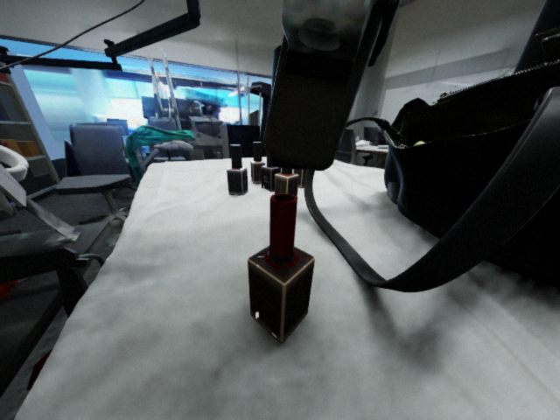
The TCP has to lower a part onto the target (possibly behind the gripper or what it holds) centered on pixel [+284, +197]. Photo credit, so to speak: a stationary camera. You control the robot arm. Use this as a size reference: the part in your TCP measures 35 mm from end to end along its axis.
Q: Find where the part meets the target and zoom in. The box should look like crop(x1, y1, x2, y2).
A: crop(230, 140, 330, 240)
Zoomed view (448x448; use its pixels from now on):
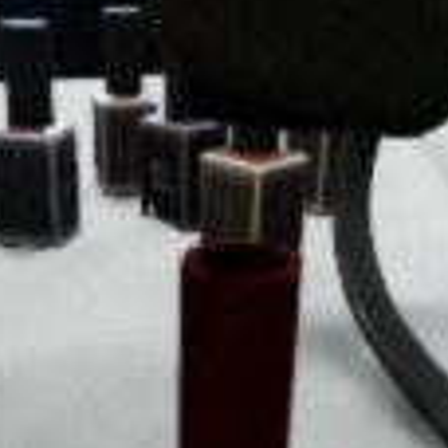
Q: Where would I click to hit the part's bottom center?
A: (268, 116)
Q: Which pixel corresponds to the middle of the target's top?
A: (242, 259)
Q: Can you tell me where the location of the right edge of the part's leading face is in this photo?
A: (366, 123)
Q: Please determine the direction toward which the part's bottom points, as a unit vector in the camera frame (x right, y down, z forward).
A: [-0.07, 0.93, 0.36]
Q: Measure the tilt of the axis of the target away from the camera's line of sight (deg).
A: 70°
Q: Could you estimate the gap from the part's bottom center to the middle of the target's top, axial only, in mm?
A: 15 mm
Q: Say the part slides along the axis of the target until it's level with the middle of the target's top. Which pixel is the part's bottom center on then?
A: (260, 280)
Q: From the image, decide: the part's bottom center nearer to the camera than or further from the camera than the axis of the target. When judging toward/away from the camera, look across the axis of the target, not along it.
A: Nearer
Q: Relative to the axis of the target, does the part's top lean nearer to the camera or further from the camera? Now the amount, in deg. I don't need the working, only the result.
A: Further, 3°
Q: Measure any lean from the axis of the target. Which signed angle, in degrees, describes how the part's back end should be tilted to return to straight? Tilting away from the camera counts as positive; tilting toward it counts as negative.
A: -3°
